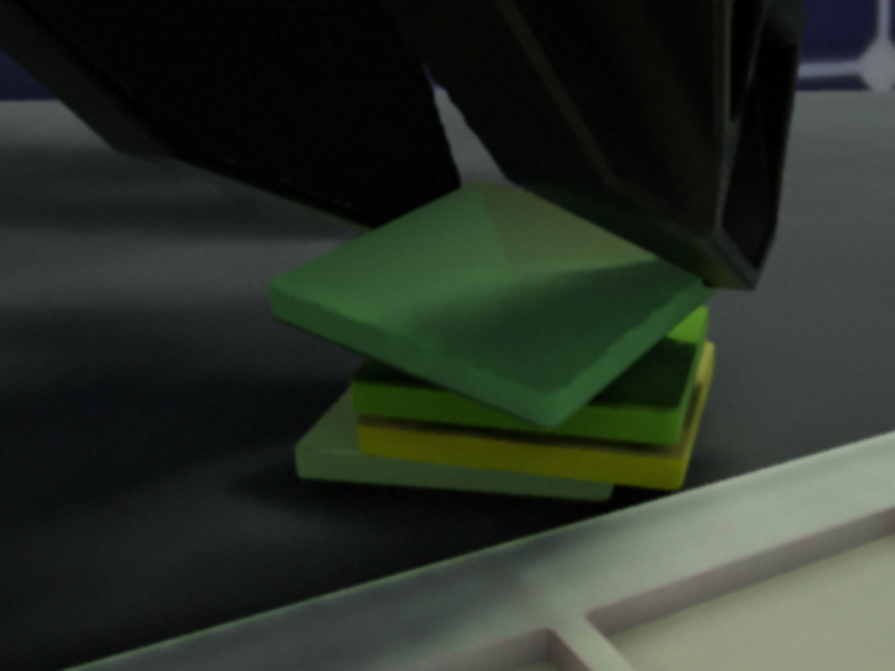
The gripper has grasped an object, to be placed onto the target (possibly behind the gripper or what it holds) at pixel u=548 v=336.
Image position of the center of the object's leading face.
x=509, y=301

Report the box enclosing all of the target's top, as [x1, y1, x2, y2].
[344, 284, 711, 408]

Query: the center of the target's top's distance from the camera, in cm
9.0 cm

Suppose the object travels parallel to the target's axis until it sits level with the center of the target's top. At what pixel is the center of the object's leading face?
x=509, y=360

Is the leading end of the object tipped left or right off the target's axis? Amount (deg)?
0 degrees

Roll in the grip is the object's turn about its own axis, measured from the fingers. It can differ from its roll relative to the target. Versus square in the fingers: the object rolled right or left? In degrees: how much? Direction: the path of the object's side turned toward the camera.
2 degrees right

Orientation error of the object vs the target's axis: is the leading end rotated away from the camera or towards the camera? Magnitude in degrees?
11 degrees away

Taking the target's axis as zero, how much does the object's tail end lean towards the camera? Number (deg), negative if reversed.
11

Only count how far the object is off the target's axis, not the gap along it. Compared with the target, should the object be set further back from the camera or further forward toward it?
Further back

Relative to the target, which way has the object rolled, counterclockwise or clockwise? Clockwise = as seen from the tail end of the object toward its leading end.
Clockwise
